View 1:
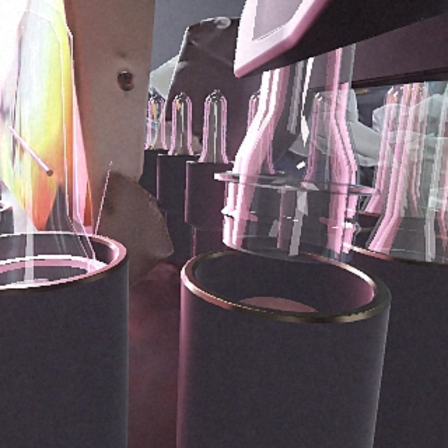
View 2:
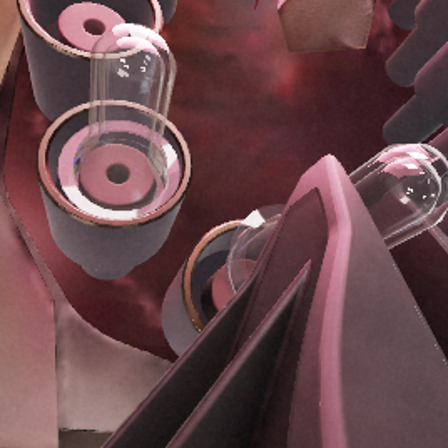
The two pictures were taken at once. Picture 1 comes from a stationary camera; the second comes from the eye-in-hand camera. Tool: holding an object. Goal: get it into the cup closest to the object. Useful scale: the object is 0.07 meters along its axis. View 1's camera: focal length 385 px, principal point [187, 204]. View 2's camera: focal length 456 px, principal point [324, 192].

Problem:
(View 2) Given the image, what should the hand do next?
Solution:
Tilt the object's back end 5.2° left, pivoting on its leading end. Move the object 2.6 mm left. Then slide it straight in.
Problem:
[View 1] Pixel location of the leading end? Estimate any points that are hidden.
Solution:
[285, 247]
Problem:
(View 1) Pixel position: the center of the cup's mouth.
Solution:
[280, 273]
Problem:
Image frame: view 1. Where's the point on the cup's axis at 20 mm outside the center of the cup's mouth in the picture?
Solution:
[287, 171]
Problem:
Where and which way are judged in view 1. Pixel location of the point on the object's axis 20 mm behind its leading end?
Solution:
[296, 148]
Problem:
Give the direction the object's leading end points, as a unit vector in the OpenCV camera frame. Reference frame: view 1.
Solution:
[-0.09, 0.99, 0.09]
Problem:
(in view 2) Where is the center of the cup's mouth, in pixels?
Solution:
[254, 284]
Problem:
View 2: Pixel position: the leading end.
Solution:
[268, 275]
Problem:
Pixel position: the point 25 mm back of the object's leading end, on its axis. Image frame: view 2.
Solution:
[311, 248]
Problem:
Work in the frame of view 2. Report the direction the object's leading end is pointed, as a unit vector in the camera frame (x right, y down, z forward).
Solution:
[-0.50, 0.40, 0.77]
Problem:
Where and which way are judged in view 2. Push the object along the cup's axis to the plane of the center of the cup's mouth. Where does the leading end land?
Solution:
[263, 279]
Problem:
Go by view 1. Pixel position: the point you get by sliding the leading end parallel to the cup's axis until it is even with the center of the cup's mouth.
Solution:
[283, 268]
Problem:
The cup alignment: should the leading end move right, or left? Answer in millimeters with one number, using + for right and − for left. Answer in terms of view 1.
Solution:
-0.5
